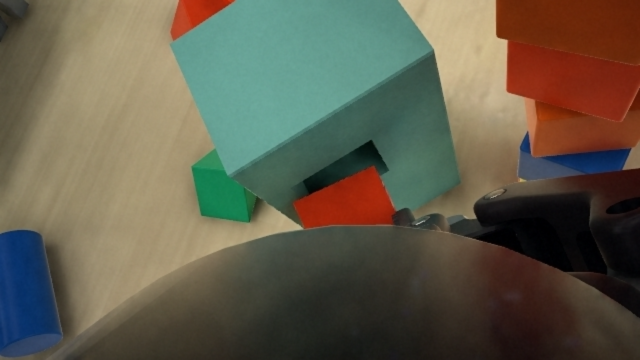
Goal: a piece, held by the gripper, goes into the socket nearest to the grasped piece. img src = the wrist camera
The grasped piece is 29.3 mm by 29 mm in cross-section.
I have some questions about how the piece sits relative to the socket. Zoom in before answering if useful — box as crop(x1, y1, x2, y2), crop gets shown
crop(240, 90, 420, 270)
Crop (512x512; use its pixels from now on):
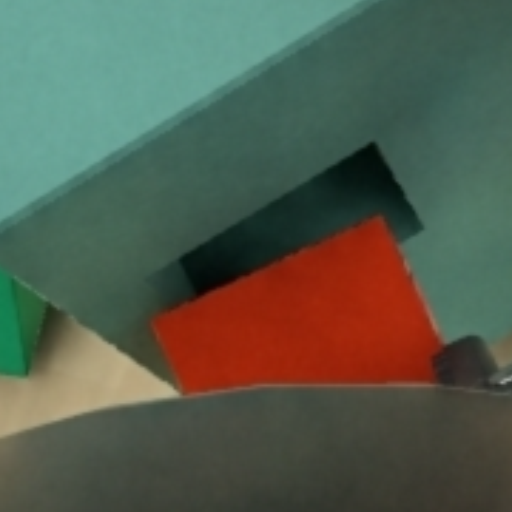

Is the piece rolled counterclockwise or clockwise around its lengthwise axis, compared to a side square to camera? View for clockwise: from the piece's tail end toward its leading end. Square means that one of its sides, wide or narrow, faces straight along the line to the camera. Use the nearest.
counterclockwise

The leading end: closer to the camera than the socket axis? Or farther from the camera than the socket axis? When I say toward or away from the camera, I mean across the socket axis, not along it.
farther

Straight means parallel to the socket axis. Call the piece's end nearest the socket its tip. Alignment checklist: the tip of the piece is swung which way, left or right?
right

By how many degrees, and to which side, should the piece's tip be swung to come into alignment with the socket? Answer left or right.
6.0 degrees, left

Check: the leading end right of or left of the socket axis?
left

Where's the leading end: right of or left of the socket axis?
left
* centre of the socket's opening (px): (292, 252)
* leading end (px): (293, 304)
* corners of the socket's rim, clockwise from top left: (142, 279), (374, 140), (424, 229), (223, 347)
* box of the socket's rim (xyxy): [142, 140, 424, 347]
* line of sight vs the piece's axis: 68.3°
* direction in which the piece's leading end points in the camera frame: [-0.33, -0.85, 0.41]
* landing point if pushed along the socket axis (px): (278, 277)
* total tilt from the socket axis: 6.0°
